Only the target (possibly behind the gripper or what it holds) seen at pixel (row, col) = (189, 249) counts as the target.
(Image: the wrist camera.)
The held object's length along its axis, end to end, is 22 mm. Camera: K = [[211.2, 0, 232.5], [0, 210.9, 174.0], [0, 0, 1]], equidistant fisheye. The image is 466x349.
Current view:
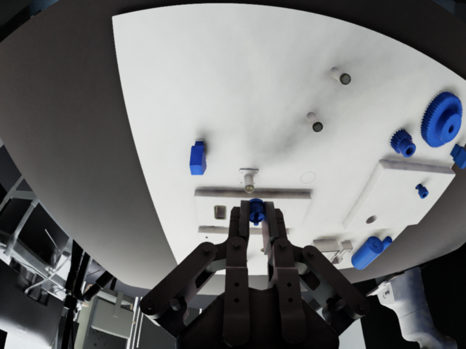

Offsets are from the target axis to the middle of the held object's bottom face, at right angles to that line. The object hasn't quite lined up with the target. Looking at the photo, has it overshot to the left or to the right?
It has overshot to the right.
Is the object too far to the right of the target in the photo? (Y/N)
Y
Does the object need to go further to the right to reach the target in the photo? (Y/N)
N
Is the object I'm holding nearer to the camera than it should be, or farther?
It's farther than it should be.
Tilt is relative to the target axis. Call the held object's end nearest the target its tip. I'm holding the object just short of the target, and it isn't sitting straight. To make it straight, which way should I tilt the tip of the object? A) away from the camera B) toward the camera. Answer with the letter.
B
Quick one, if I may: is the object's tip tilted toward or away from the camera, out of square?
Away
